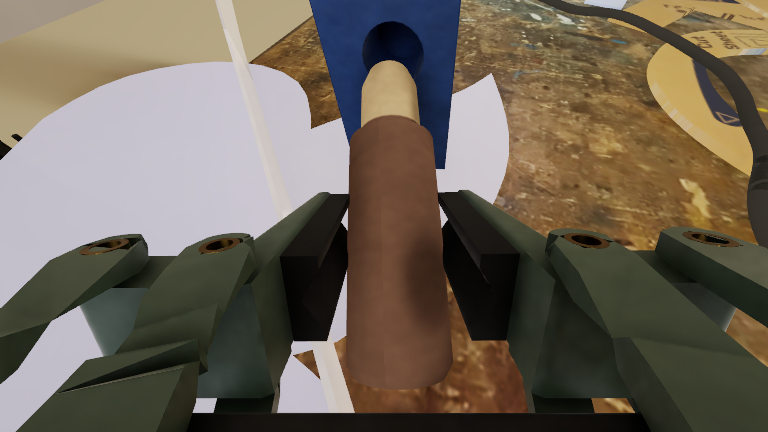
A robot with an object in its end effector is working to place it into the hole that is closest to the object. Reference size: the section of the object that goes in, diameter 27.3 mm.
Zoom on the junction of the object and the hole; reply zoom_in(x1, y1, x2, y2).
zoom_in(140, 0, 520, 380)
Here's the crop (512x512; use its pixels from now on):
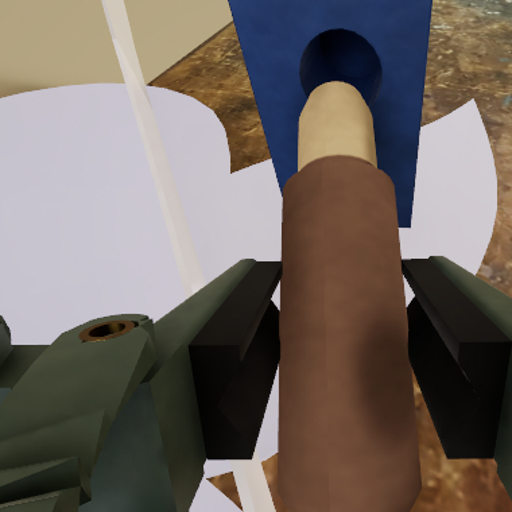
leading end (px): (334, 101)
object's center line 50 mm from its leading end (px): (340, 240)
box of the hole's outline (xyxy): [299, 28, 382, 118]
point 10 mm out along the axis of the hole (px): (334, 92)
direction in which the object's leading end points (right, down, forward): [-0.03, -0.96, 0.27]
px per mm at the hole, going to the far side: 3.0
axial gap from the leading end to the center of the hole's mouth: 8.5 mm
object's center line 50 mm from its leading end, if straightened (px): (297, 202)
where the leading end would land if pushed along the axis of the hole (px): (339, 88)
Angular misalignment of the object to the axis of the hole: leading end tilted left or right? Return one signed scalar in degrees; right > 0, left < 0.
-18.0
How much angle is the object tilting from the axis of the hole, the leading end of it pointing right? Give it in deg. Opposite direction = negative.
-18.0
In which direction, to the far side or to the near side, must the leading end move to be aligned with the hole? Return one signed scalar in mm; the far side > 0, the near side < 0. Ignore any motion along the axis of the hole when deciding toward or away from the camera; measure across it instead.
-3.4
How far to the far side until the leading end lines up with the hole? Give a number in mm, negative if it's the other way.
-3.4
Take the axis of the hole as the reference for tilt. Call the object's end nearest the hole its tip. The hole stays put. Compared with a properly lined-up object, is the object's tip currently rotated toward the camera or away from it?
The tip is rotated 14.3° toward the camera.
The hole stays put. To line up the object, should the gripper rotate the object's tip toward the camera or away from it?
Rotate the tip 14.3° away from the camera.
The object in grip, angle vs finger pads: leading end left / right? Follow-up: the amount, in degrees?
left, 1.1°
